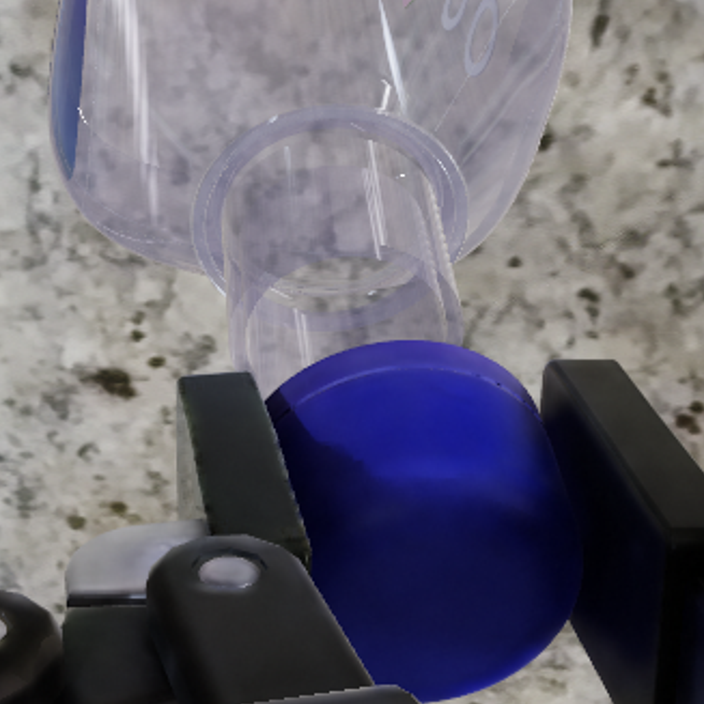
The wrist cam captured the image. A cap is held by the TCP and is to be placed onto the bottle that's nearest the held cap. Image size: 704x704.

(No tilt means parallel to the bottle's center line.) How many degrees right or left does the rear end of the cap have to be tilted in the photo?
4° left.
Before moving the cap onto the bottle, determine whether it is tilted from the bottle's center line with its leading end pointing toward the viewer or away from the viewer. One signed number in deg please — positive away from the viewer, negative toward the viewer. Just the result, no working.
1
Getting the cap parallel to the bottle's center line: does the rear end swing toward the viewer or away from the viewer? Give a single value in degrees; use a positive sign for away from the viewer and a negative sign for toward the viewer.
1
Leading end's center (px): (387, 460)
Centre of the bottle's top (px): (345, 337)
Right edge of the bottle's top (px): (465, 319)
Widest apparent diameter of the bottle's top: 239 px
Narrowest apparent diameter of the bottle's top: 180 px
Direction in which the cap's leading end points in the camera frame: [-0.05, -0.57, 0.82]
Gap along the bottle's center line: 19.6 mm
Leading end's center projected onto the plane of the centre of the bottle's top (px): (367, 334)
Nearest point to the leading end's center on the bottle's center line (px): (364, 463)
